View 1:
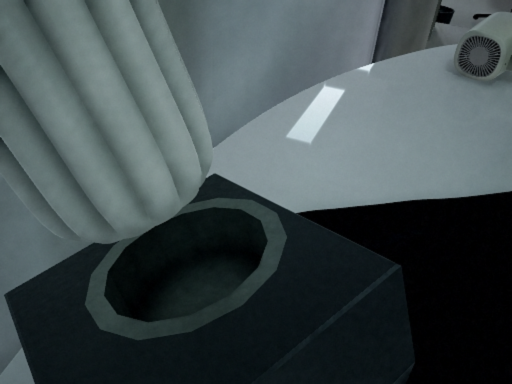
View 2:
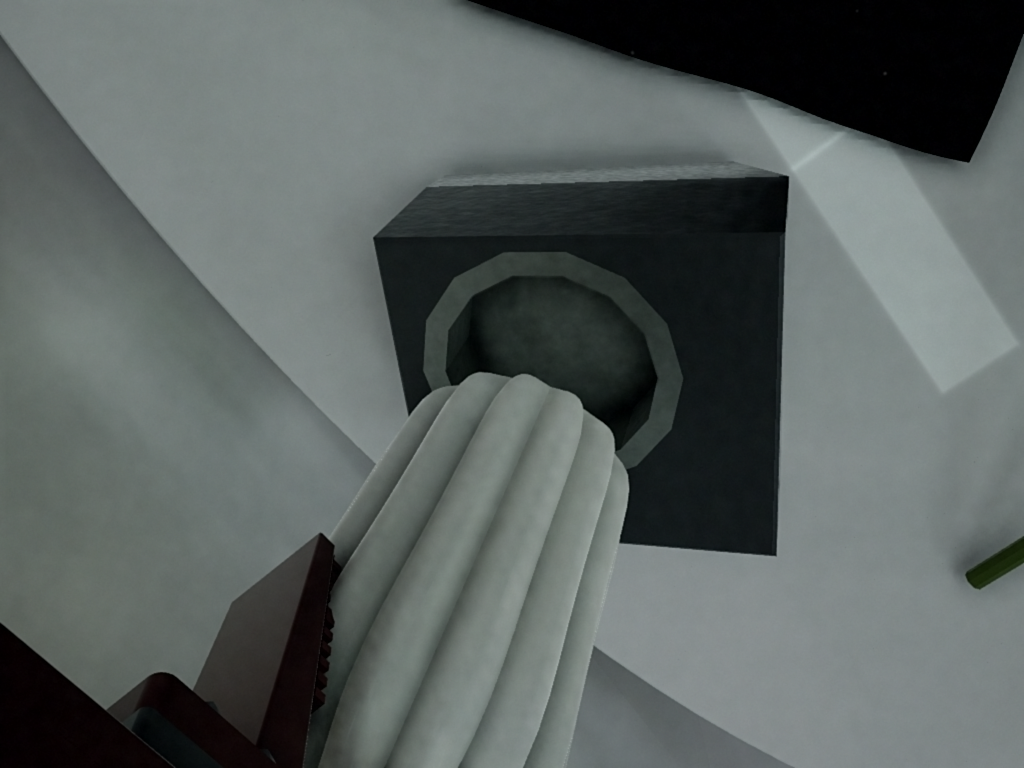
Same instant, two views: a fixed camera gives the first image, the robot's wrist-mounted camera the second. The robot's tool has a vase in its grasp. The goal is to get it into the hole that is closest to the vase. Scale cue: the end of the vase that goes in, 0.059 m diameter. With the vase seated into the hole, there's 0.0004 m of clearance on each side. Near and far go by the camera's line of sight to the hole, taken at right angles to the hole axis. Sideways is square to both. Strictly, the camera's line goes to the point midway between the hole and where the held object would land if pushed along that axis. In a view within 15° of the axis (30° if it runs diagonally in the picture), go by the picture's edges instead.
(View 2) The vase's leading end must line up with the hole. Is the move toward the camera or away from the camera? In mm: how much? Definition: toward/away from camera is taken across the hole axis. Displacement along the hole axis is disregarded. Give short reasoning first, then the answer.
View 2: leading end at [523, 447], hole at [547, 374]
View 1: leading end at [141, 197], hole at [185, 256]
Let g be the gap along the axis, d the offset away from view 2's camera, and s the offset to the right in view 2
s ≈ 2.5 mm
In view 2 it looks 19.1 mm out along the axis: 0.54 g + 0.84 d - 0.01 s = 19.1
In view 1 it looks 22.8 mm out along the axis: 0.83 g + 0.12 d - 0.54 s = 22.8
Solving: g = 28.4 mm, d = 4.5 mm
Answer: Toward, 4.5 mm
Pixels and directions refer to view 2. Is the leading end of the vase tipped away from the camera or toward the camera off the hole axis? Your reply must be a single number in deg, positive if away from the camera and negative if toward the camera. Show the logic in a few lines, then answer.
If it were straight, the vase would be seen about 37° from end-on
It's seen about 42° from end-on
Its rear end leans 42 - 37 = 5° away from the camera, so its leading end points toward the camera
Answer: -5
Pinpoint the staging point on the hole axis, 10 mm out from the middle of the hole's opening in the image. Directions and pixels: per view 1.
[175, 234]
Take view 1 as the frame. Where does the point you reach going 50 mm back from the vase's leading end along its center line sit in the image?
[55, 46]
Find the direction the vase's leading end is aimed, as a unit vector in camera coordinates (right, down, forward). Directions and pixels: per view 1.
[0.33, 0.80, 0.51]
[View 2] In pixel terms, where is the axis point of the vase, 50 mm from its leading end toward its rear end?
[459, 594]
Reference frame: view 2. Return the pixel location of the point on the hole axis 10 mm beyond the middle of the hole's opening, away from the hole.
[539, 392]
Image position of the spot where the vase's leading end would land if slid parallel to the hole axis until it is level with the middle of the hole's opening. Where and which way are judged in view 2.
[550, 390]
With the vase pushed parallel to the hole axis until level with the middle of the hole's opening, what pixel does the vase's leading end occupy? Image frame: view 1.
[173, 264]
